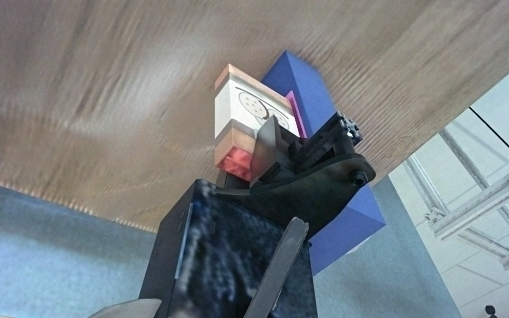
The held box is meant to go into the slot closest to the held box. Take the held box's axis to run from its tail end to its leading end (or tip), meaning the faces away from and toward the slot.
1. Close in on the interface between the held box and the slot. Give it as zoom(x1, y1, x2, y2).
zoom(200, 50, 400, 250)
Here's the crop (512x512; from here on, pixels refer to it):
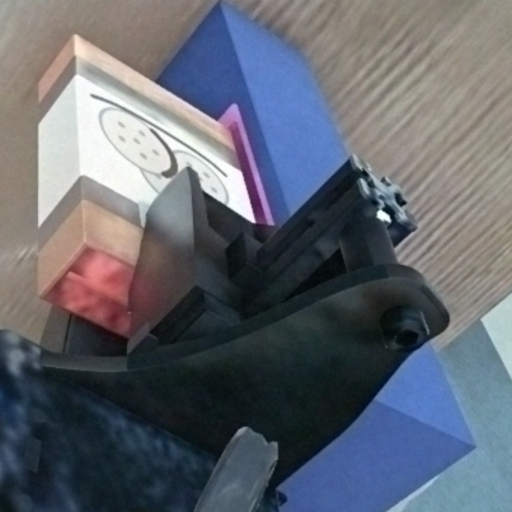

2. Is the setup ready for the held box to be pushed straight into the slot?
No. Shift the held box 2.3 mm further from the camera. Then guide it straight in.
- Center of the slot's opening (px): (237, 245)
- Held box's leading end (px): (234, 243)
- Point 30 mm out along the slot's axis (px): (129, 188)
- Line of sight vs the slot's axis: 59°
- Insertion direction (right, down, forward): [0.81, 0.38, 0.44]
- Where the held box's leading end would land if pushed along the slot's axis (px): (242, 247)
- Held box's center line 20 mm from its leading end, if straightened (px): (162, 205)
